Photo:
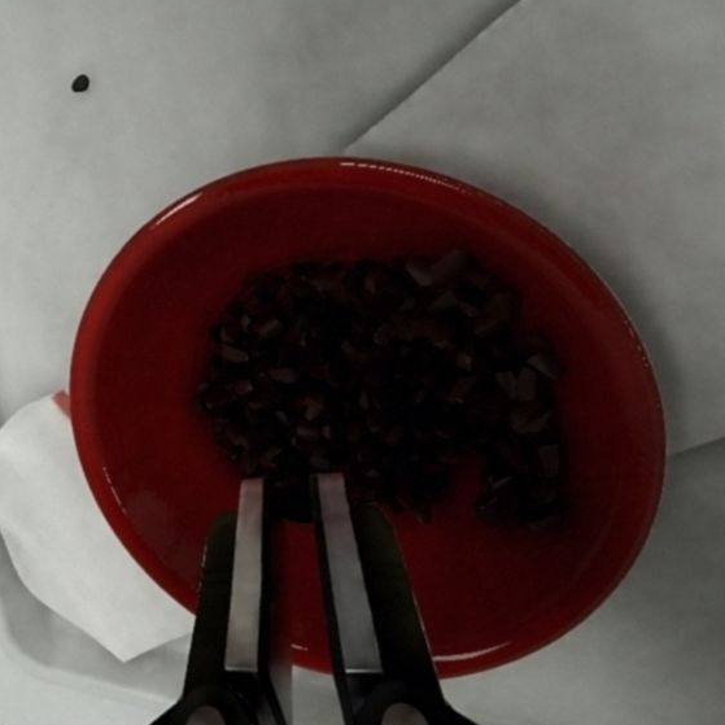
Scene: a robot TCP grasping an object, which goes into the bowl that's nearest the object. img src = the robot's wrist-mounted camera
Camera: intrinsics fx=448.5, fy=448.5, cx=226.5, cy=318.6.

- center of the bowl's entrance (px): (316, 458)

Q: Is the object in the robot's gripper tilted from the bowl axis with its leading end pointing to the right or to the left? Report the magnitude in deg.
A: 10 degrees left

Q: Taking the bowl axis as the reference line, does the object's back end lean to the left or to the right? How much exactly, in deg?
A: 10 degrees right
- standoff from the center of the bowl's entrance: 0.033 m

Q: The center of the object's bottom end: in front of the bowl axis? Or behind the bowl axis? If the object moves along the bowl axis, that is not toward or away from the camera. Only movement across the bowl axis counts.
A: in front
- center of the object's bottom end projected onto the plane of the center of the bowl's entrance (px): (317, 426)
